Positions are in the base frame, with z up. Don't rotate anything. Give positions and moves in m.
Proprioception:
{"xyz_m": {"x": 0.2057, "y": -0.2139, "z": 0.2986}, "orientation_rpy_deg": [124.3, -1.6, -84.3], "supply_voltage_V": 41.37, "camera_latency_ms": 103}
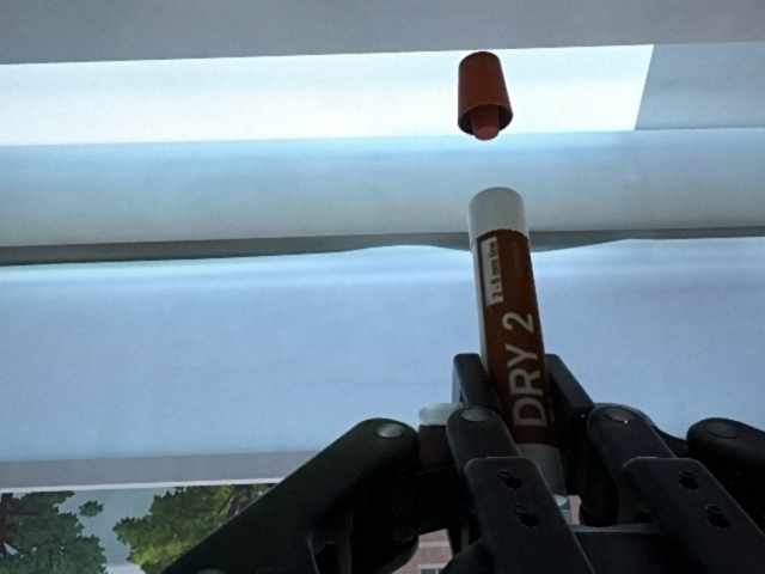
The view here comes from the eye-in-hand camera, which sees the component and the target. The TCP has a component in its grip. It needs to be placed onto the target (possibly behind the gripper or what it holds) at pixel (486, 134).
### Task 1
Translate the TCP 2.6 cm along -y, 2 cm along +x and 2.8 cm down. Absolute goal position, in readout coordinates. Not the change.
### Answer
{"x": 0.2257, "y": -0.2399, "z": 0.2706}
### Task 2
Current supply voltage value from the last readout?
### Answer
41.37 V
